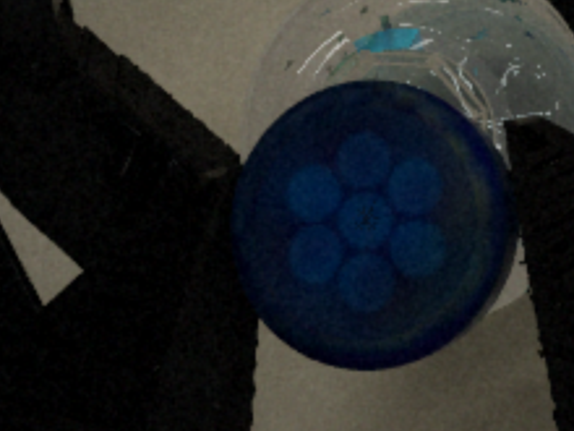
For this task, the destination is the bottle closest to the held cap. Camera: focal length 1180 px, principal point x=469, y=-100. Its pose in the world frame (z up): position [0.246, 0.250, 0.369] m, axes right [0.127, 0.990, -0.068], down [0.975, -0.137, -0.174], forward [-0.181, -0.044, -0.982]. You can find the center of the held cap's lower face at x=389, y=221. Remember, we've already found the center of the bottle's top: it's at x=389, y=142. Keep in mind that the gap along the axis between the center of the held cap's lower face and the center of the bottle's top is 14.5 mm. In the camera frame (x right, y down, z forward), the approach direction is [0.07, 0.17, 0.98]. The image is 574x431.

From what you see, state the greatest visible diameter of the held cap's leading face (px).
271 px
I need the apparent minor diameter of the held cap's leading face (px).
257 px
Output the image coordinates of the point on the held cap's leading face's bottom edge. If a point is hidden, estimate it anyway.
x=385, y=361
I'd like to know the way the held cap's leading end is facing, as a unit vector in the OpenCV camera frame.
[0.09, 0.27, 0.96]
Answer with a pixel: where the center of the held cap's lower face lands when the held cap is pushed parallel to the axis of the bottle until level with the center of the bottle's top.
x=403, y=211
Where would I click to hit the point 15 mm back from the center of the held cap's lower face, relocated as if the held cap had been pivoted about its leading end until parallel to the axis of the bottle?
x=370, y=234
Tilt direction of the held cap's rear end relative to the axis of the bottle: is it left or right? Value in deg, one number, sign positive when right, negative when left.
-1
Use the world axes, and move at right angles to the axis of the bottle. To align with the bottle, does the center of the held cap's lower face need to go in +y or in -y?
-y
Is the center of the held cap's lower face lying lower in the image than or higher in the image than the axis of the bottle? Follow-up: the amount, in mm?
lower, 8.9 mm
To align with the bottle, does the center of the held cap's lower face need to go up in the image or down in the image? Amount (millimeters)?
up, 8.9 mm
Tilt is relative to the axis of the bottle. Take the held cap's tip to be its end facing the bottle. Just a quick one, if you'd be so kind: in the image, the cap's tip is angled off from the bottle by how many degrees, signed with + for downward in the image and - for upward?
+6°
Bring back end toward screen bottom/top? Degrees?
Toward screen bottom, 6°
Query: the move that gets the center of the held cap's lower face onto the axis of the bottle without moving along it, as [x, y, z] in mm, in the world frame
[-9.1, -0.8, 0.0]
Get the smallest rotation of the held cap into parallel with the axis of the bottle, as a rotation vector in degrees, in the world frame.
[0, 6, 0]
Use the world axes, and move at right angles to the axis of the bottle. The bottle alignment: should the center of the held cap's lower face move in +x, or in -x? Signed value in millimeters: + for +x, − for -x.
-9.1
